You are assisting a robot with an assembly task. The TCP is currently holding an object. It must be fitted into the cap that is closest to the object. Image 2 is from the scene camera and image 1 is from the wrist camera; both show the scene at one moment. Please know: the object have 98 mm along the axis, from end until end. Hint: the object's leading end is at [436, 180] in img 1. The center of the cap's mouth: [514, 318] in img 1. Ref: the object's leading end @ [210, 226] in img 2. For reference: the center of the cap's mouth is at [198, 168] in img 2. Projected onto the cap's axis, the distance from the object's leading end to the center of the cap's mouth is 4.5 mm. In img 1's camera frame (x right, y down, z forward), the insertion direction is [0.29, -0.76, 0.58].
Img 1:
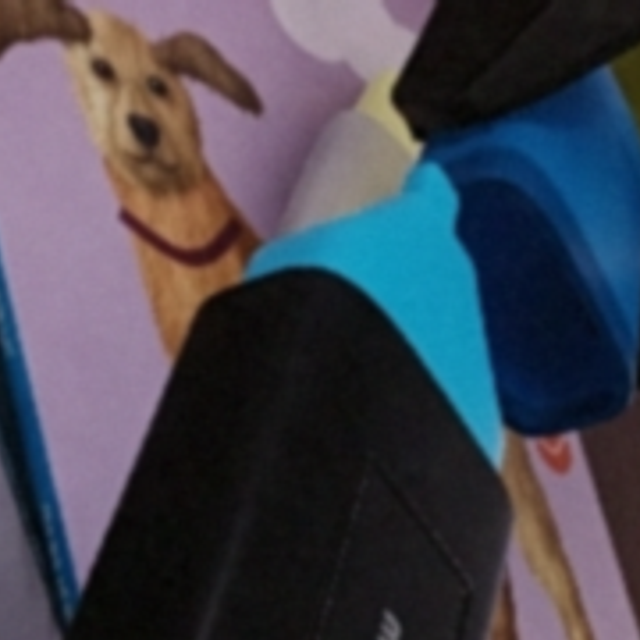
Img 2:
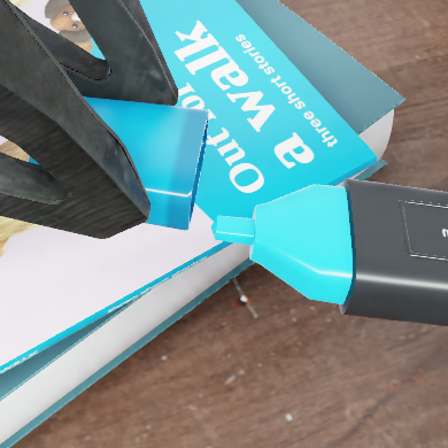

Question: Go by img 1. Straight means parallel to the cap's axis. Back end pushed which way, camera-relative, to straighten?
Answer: Toward the camera.

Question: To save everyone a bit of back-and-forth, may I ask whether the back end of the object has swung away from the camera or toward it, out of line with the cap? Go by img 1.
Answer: Away

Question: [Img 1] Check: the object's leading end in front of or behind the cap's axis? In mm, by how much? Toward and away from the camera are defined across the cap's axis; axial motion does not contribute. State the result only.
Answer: In front, 14.2 mm
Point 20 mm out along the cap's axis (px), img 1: [476, 480]
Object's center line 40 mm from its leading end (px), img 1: [306, 604]
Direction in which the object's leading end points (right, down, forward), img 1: [0.29, -0.81, 0.51]
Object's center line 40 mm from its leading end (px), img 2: [418, 253]
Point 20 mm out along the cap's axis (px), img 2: [296, 182]
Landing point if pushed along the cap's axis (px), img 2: [186, 223]
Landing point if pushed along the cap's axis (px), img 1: [446, 147]
